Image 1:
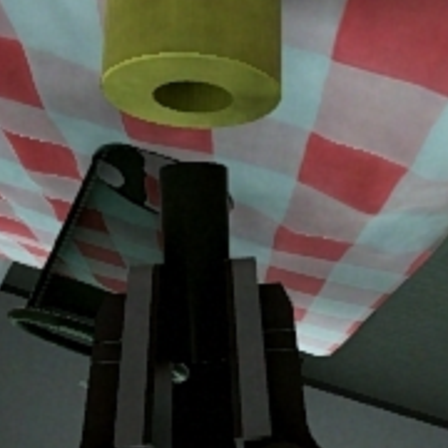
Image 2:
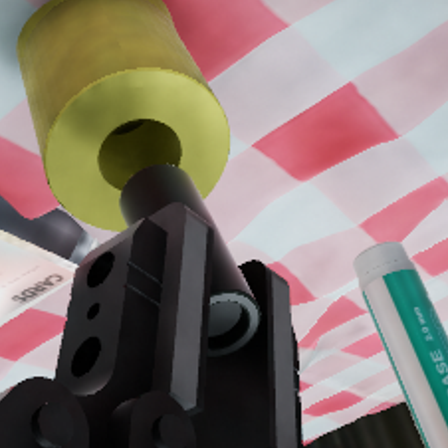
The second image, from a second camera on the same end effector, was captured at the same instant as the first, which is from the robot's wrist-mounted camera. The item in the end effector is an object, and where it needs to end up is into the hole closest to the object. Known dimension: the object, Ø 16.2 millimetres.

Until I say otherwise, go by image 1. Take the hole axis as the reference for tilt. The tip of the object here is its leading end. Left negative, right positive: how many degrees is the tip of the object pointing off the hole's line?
-4°
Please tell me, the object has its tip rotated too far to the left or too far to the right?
Too far to the left.
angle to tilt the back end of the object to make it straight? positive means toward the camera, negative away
+4°
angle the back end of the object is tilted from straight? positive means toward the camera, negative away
-4°
